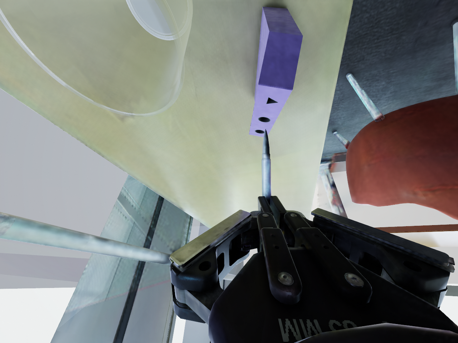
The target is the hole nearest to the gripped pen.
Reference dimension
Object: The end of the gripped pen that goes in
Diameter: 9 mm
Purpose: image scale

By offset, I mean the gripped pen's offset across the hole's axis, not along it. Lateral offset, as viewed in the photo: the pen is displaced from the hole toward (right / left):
Right
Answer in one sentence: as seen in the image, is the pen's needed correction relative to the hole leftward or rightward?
Its needed correction is leftward.
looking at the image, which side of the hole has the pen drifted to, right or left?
right
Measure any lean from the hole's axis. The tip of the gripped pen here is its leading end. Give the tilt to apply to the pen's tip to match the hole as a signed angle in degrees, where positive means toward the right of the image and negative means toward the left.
+12°
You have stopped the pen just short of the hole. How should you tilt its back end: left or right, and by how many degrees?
Left, 12°
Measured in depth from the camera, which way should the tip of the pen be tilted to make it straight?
Away from the camera
